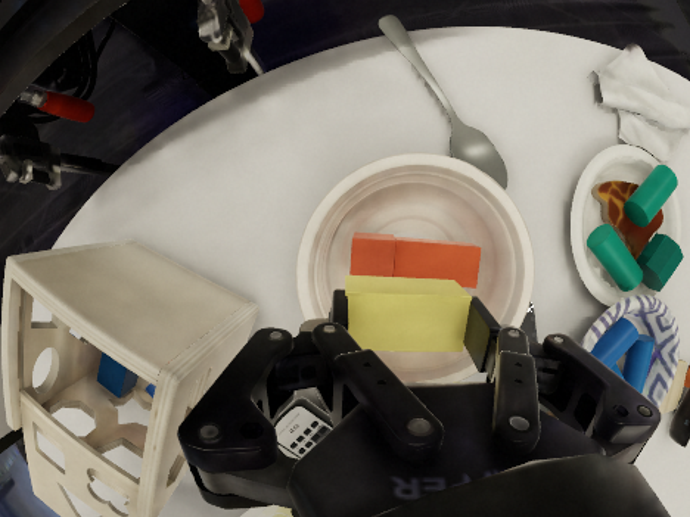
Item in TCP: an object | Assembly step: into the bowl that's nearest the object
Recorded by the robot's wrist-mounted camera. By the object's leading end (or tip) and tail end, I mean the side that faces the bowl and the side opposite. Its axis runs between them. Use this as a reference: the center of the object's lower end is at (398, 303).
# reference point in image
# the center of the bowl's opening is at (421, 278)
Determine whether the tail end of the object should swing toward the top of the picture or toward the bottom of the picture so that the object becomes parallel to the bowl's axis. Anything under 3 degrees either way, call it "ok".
Up

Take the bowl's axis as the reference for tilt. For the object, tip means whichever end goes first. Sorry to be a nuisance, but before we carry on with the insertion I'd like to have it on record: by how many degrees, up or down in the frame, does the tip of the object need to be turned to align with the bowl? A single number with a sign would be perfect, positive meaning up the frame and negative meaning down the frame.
-7°

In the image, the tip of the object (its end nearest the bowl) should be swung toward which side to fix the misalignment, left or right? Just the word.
right

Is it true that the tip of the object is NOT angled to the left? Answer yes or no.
no

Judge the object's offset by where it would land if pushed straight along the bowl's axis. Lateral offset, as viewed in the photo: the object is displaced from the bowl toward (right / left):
Left

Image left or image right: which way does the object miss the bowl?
Image left

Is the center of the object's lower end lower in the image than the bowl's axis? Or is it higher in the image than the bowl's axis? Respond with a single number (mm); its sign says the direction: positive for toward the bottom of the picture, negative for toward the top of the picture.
9.0

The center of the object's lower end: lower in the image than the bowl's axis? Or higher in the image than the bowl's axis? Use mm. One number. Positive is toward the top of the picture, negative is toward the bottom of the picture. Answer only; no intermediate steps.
-9.0
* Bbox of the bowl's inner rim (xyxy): [309, 165, 524, 379]
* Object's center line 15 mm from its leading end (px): (403, 313)
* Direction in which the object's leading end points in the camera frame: [-0.07, -0.27, 0.96]
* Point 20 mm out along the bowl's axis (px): (427, 284)
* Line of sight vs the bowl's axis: 13 degrees

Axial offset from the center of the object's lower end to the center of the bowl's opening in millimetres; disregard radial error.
Unclear from nearly end-on: about 22 to 44 mm. A look from the side would settle it.
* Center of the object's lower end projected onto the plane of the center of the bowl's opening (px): (394, 292)
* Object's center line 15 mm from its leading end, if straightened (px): (401, 309)
